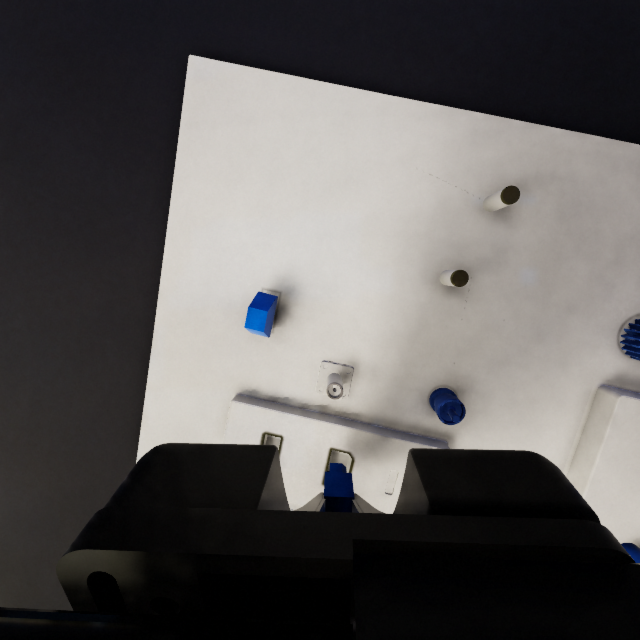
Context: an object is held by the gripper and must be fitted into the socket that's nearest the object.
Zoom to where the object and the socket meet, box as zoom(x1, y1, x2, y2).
zoom(280, 420, 390, 530)
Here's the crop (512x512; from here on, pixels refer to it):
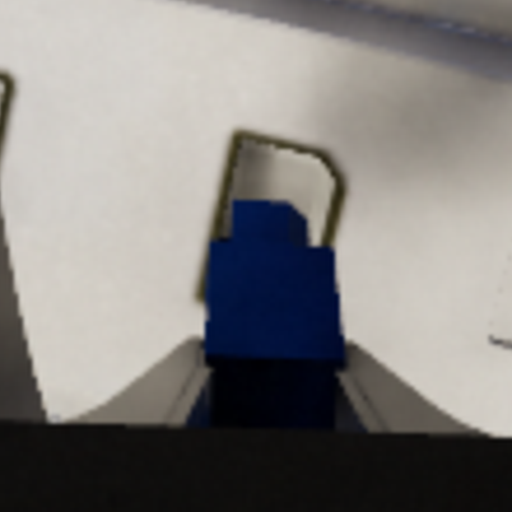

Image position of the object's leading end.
(269, 274)

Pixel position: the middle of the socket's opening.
(272, 230)

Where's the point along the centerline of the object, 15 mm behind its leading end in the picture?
(271, 377)

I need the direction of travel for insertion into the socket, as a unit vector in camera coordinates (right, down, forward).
[0.06, -0.15, 0.99]

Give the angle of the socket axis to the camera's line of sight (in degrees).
33 degrees

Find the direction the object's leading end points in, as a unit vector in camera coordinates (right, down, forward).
[0.04, -0.16, 0.99]

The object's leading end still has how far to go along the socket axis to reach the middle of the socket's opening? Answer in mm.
14.6 mm

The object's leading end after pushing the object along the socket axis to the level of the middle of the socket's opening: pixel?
(270, 191)

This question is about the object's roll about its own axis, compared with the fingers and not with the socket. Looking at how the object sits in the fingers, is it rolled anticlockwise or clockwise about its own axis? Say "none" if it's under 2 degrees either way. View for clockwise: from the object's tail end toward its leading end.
none

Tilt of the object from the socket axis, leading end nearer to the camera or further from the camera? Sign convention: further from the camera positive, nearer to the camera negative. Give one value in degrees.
0

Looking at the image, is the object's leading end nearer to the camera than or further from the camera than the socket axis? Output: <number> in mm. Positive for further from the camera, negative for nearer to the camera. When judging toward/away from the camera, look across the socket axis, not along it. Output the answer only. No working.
-4.7

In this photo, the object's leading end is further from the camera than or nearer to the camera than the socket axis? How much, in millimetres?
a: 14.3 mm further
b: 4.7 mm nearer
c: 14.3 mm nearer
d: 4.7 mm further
b

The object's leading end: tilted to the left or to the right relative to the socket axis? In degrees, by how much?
left, 1 degree

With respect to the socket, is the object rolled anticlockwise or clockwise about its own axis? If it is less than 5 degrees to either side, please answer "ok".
anticlockwise

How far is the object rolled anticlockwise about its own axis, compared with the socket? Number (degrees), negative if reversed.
11

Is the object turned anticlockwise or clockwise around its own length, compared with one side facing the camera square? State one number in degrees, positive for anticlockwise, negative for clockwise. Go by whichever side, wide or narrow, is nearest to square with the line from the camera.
-1
